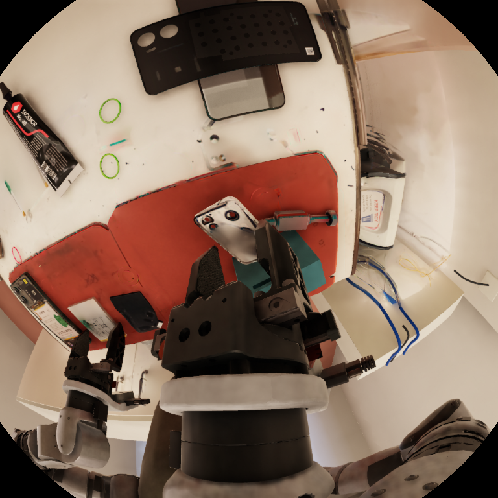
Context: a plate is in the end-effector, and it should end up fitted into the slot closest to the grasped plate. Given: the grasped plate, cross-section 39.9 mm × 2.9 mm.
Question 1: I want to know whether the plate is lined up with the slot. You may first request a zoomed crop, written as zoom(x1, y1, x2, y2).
zoom(170, 150, 320, 300)
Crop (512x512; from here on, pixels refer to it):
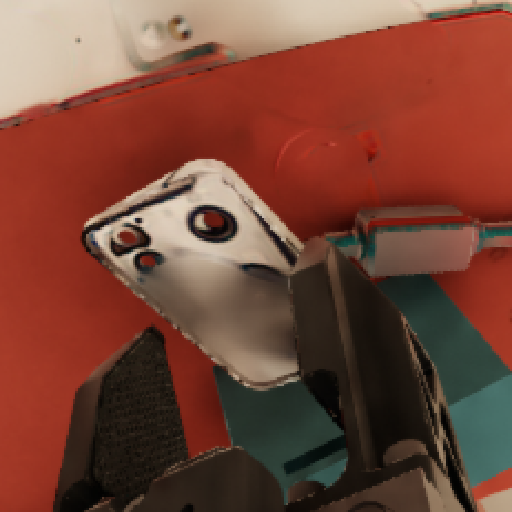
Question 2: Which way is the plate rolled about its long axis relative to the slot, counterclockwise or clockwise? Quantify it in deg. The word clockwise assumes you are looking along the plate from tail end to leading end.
26.4° clockwise
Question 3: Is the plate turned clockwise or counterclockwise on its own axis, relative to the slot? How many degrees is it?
26.4° clockwise
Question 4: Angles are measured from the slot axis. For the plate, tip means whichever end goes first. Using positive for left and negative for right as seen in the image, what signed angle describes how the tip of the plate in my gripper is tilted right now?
-14.0°
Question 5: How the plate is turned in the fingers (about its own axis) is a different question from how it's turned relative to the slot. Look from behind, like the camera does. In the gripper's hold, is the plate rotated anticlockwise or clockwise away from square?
It's rotated clockwise by 15.3 degrees.
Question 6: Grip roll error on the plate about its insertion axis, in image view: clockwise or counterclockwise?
clockwise
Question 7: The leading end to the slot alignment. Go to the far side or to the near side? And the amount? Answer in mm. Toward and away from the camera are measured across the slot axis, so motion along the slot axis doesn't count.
0.2 mm to the near side
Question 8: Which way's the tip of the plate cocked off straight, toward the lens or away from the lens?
Away
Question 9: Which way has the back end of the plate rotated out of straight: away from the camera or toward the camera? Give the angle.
Toward the camera, 3.0°
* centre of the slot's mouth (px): [355, 435]
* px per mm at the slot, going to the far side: 2.6
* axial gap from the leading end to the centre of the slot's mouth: 24.9 mm
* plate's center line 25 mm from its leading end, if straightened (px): [276, 289]
